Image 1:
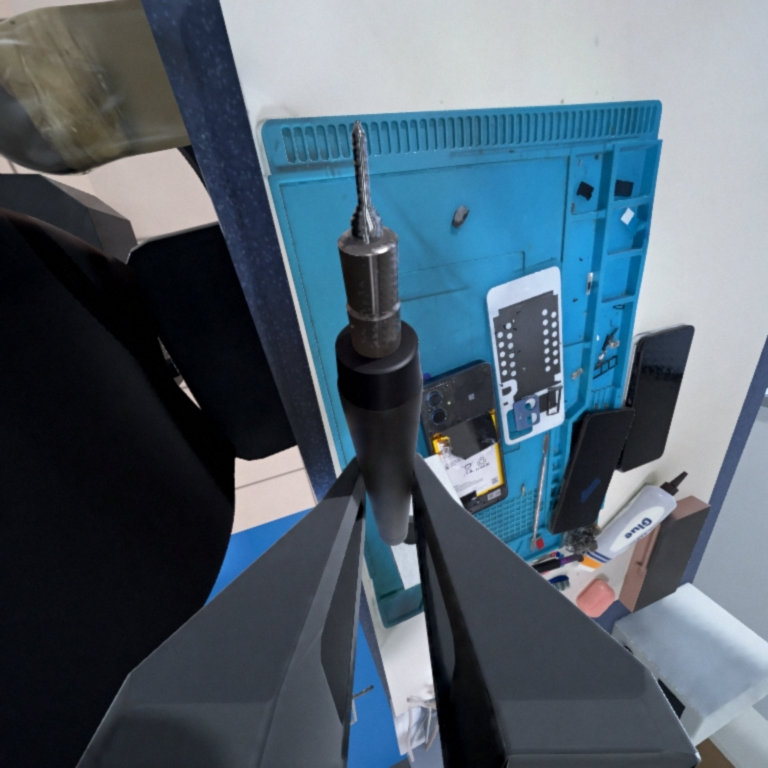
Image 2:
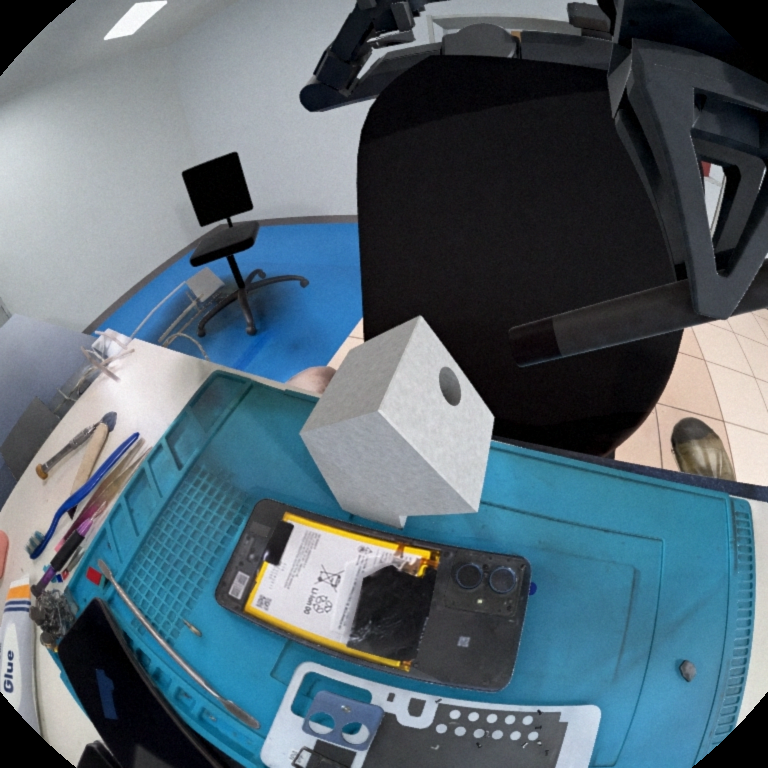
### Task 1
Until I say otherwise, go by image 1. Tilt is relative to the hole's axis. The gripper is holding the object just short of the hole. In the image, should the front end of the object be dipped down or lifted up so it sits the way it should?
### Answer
up
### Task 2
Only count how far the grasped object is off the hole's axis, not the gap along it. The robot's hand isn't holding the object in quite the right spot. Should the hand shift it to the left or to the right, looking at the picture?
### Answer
It should shift it to the right.
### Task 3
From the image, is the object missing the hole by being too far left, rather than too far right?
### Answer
Yes
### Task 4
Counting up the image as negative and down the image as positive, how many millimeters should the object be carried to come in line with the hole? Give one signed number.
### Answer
-4 mm
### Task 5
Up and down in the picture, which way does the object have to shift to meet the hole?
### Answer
Up
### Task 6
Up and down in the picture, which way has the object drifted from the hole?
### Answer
Down
